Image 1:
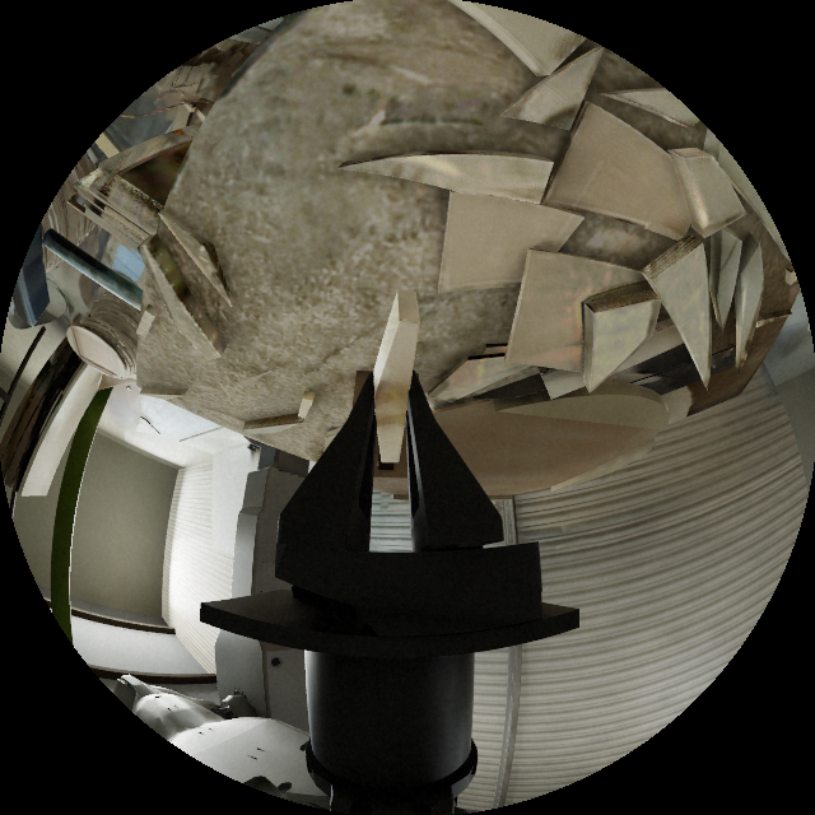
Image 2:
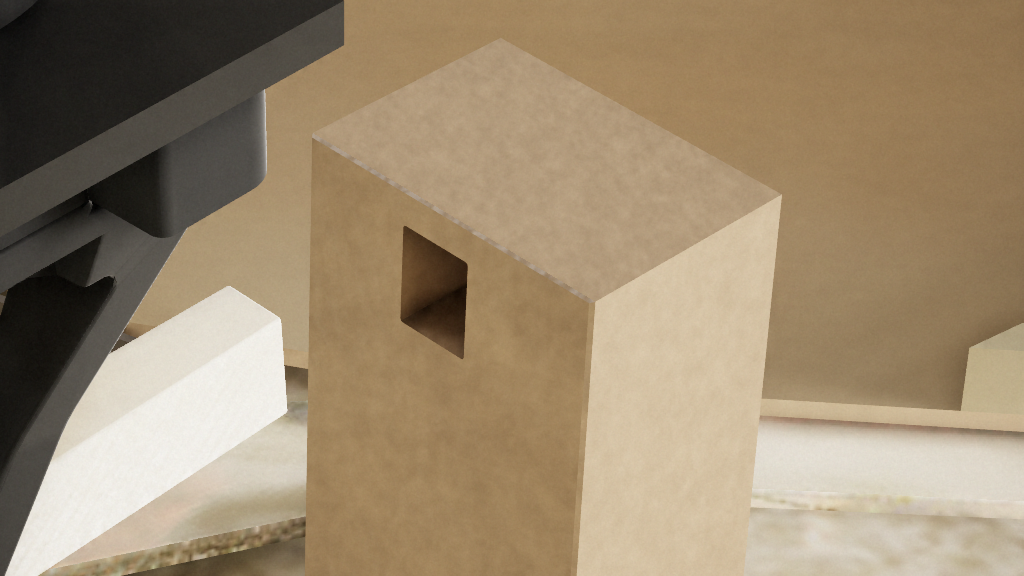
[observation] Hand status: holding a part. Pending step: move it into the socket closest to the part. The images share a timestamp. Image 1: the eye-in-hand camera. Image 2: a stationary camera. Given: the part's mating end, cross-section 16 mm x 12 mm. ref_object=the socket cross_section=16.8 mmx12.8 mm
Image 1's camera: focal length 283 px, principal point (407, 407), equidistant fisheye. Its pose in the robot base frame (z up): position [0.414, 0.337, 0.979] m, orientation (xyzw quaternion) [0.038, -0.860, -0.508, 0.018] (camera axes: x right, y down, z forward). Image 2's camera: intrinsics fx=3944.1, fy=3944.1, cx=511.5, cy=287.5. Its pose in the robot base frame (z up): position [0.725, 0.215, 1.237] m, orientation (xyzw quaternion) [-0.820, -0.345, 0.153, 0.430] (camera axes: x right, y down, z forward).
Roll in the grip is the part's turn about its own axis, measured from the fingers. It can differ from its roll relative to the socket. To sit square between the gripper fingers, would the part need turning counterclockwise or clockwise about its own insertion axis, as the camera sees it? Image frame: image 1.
Clockwise

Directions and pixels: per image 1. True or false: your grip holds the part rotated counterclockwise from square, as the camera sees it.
True

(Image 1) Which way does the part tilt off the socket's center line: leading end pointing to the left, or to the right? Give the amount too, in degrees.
right, 1°

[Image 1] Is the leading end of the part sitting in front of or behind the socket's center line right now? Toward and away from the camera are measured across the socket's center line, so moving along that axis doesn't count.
in front

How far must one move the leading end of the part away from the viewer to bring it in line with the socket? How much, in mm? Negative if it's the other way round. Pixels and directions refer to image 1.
4.9

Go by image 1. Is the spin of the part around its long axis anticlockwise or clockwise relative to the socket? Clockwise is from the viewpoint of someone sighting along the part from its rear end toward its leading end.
anticlockwise

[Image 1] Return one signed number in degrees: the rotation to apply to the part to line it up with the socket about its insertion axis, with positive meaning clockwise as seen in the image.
3

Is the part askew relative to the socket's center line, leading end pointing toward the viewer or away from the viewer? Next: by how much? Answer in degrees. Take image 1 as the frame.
toward, 2°
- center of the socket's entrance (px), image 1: (386, 459)
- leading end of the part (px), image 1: (390, 451)
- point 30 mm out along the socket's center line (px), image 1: (387, 444)
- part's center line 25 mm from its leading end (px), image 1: (390, 434)
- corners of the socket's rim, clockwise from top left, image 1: (378, 448), (395, 449), (394, 470), (377, 469)
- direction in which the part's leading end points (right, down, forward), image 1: [-0.07, 0.51, 0.86]
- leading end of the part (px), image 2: (260, 347)
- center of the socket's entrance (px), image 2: (433, 292)
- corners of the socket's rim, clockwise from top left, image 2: (403, 224), (467, 263), (463, 360), (400, 320)
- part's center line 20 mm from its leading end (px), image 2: (151, 413)
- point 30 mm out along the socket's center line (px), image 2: (277, 379)
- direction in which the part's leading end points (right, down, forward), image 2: [0.69, -0.43, 0.59]
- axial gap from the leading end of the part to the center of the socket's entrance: 31.3 mm
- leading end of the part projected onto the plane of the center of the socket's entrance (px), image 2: (424, 257)
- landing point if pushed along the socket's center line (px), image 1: (388, 465)

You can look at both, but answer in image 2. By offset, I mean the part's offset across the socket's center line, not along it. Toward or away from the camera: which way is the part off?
Toward the camera

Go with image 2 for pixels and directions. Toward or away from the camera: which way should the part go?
Away from the camera
